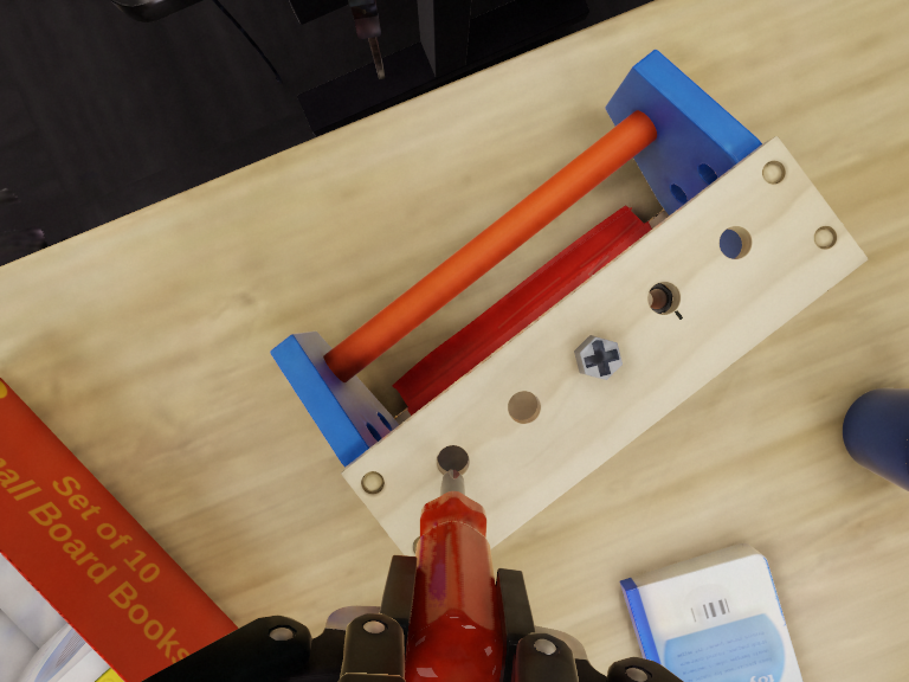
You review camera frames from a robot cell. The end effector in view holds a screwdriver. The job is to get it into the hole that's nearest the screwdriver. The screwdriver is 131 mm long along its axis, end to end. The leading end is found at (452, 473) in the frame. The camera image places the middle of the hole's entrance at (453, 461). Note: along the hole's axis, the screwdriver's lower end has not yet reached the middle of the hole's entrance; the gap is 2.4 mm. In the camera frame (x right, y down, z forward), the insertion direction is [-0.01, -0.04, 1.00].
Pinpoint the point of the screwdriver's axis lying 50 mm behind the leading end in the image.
(452, 520)
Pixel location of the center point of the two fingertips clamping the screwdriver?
(454, 593)
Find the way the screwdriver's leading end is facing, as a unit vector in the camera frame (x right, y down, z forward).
[-0.01, -0.13, 0.99]
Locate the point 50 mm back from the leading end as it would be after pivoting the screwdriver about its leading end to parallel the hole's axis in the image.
(453, 509)
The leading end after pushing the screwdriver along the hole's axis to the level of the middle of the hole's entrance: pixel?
(452, 472)
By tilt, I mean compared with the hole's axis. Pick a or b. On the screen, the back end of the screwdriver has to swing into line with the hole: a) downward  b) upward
b
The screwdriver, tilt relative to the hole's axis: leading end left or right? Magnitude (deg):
0 degrees
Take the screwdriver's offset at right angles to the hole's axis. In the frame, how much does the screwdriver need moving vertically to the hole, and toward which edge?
5 mm, toward the top edge
